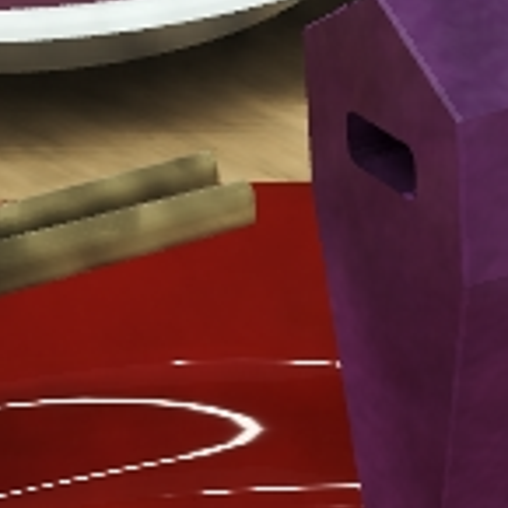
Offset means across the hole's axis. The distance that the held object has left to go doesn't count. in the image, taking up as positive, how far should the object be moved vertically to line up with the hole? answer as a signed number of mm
-0.9 mm
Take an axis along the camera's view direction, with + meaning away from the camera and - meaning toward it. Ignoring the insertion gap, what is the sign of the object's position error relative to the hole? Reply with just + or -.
-
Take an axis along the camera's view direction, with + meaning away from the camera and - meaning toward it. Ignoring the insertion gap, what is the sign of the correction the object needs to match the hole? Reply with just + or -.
+
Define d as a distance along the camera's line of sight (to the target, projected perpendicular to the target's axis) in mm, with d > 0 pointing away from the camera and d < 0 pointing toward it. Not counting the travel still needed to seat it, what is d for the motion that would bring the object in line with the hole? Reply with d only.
4.9
